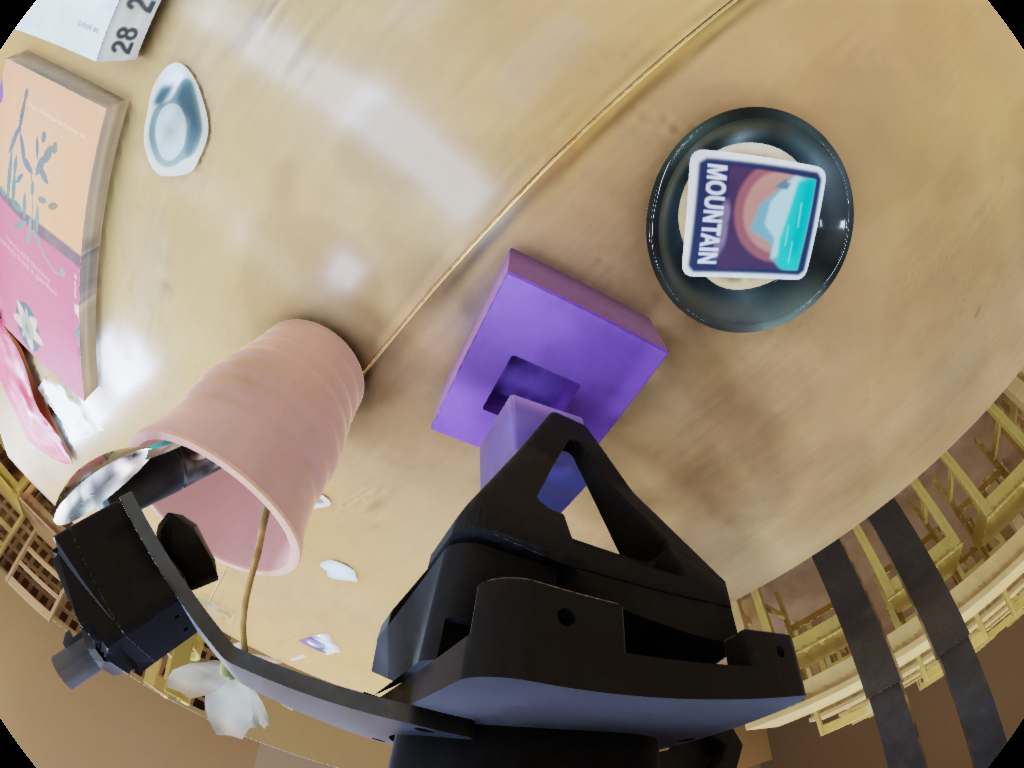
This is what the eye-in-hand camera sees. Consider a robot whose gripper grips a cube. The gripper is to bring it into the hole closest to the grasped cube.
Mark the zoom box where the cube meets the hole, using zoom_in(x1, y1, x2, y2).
zoom_in(430, 340, 610, 520)
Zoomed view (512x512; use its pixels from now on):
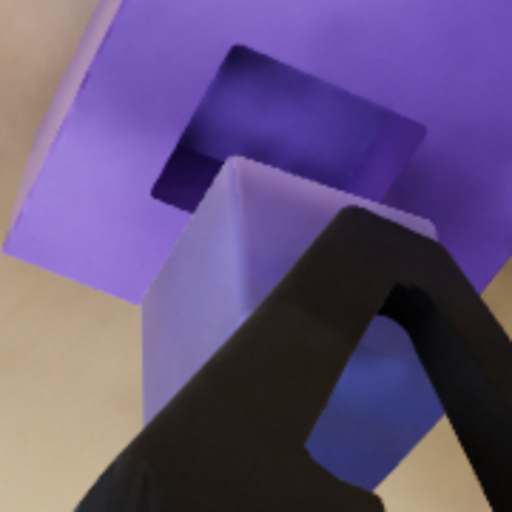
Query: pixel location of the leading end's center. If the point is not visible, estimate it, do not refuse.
(284, 260)
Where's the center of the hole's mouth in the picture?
(286, 163)
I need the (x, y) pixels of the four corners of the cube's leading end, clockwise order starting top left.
(229, 148), (436, 219), (331, 354), (137, 299)
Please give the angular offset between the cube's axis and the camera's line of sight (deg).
45
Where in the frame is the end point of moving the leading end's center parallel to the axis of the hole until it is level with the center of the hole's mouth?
(284, 163)
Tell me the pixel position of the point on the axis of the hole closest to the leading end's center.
(287, 260)
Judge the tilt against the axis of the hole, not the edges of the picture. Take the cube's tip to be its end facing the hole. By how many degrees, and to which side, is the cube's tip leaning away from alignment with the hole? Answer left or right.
5 degrees, left
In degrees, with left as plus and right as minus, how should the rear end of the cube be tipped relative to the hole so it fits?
+5°
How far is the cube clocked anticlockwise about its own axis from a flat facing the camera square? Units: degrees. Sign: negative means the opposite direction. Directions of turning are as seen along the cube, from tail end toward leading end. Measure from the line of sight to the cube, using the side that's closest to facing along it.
-34
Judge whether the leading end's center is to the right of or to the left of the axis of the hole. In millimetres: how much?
0 mm
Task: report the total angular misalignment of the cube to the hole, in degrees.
7
